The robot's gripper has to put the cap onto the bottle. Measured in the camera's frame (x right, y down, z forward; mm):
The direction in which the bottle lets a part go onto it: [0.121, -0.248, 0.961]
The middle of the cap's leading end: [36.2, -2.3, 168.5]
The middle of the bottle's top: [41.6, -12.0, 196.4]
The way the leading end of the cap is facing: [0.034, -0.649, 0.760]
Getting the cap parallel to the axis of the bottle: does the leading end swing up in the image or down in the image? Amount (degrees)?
26.0° down
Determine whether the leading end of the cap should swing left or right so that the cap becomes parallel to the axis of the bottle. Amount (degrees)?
4.3° right
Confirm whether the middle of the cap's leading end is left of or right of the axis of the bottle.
Left
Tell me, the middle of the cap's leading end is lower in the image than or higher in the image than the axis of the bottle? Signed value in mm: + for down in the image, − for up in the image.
2.4
